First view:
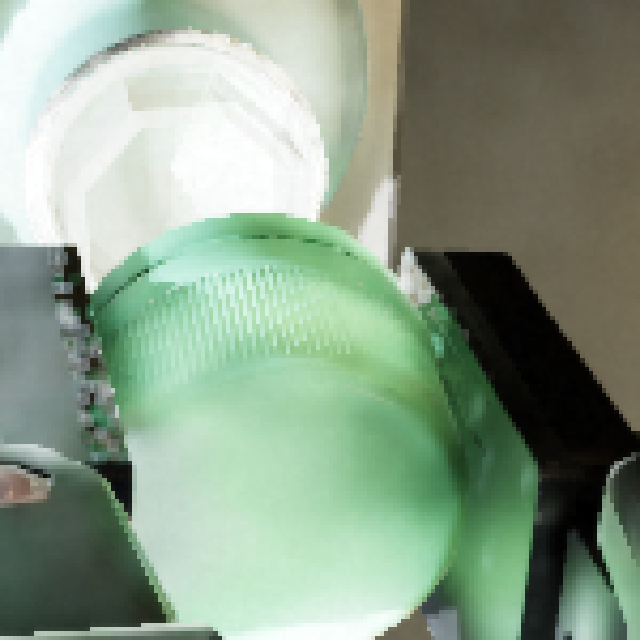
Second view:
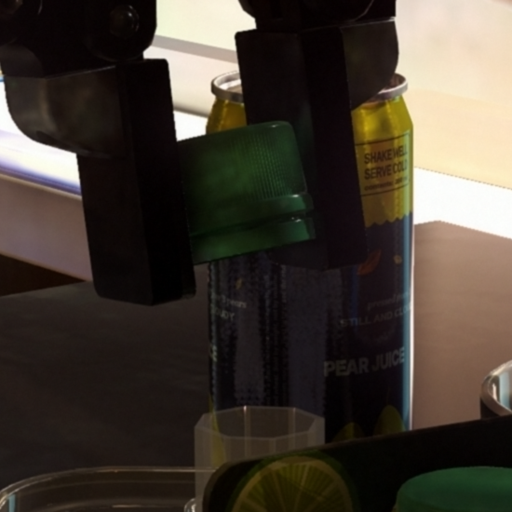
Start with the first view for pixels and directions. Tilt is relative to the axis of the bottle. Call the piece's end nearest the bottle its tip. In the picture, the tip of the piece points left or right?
left
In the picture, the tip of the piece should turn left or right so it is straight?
right
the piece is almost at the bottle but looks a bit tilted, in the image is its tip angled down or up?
its tip is angled up.
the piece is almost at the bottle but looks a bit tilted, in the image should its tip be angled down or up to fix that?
its tip should be angled down.
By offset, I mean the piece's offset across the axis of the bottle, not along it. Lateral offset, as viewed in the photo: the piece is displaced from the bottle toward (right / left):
Right
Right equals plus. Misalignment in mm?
1.4 mm
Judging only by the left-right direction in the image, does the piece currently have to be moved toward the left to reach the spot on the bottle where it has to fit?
Yes
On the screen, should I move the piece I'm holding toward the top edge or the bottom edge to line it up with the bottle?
top
